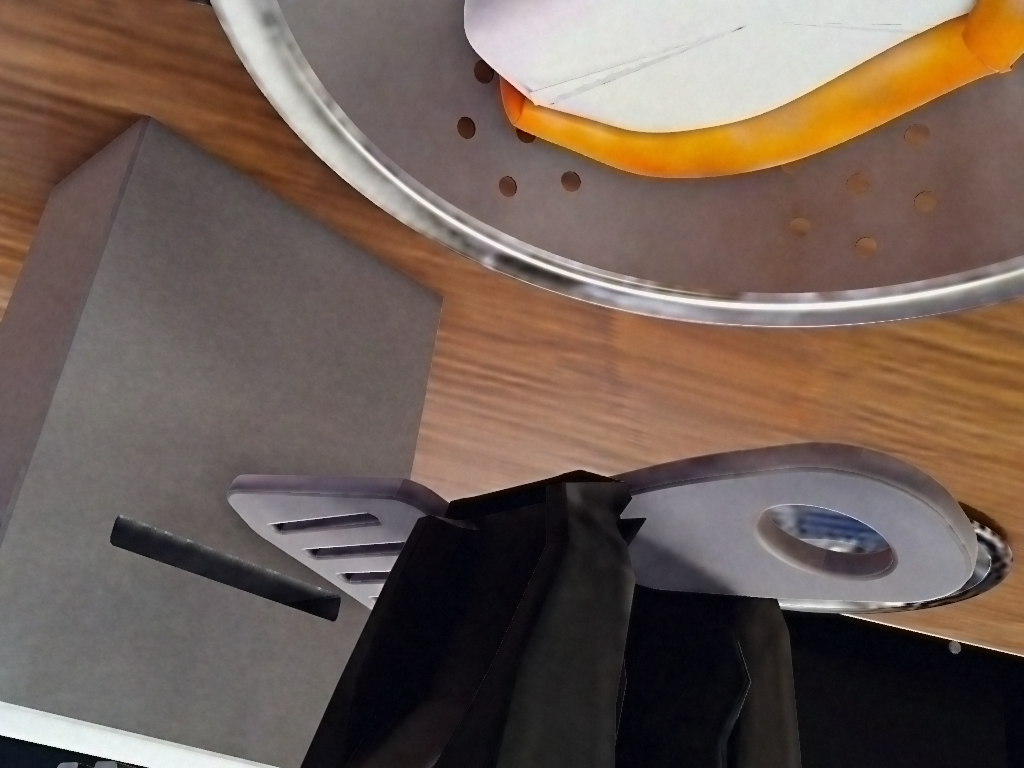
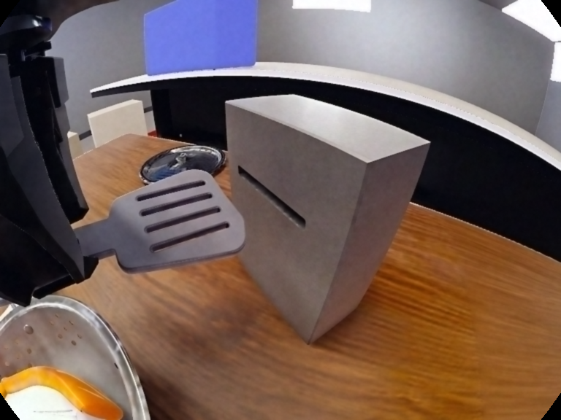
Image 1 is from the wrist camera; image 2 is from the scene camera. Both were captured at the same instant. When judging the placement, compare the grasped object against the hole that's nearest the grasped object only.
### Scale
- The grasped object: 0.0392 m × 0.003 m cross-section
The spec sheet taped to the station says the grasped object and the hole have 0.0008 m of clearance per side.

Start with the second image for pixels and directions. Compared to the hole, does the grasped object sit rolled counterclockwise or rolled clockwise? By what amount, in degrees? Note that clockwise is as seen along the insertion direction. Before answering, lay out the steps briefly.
Across its leading end, its midline runs from (215, 177) to (249, 229)
Matched to the hole, that would run from (215, 184) to (250, 222)
So it's rolled about 13° clockwise
=> 13 degrees clockwise
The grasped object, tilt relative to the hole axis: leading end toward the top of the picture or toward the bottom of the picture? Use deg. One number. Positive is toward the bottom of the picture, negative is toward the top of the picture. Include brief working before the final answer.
Leading end at (230, 200)
50 mm back along its center line: (84, 243)
If it were straight, that would be at (91, 253)
The difference has a component of 11.5 px toward the top of the picture
At about 3.36 px/mm, that's 11.5 / 3.36 = 3.4 mm
Its rear end leans asin(3.4 / 50) = 4° that way, so its leading end points toward the bottom of the picture
=> 4
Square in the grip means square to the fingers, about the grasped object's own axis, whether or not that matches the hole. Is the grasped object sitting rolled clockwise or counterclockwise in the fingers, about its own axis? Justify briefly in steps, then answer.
Across its leading end, its midline runs from (215, 177) to (249, 229)
Square in the fingers, that would run from (215, 182) to (250, 224)
So it's rolled about 9° clockwise
=> Clockwise
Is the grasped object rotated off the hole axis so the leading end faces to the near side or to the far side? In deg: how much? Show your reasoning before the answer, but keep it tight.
If it were straight, the grasped object would be seen about 72° from end-on
It's seen about 68° from end-on
Its rear end leans 72 - 68 = 4° to the near side, so its leading end points to the far side
=> 4 degrees to the far side
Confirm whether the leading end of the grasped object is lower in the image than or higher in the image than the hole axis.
Higher
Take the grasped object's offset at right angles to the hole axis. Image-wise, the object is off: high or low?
High
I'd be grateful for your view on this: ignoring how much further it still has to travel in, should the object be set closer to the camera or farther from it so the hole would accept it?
closer
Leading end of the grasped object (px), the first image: (308, 559)
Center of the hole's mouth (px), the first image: (234, 571)
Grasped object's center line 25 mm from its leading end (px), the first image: (412, 552)
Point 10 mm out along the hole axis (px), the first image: (271, 563)
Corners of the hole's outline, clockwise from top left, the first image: (117, 513), (342, 595), (336, 622), (108, 543)
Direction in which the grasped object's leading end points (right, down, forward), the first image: [-0.69, 0.15, 0.71]
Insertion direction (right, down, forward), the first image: [-0.71, 0.23, 0.66]
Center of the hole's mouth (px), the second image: (265, 192)
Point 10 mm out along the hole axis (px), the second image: (239, 202)
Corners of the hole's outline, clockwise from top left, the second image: (238, 164), (306, 220), (304, 232), (238, 174)
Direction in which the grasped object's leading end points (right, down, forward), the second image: [0.79, -0.26, 0.55]
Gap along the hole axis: 10.6 mm
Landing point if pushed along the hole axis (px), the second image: (257, 191)
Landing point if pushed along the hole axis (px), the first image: (267, 567)
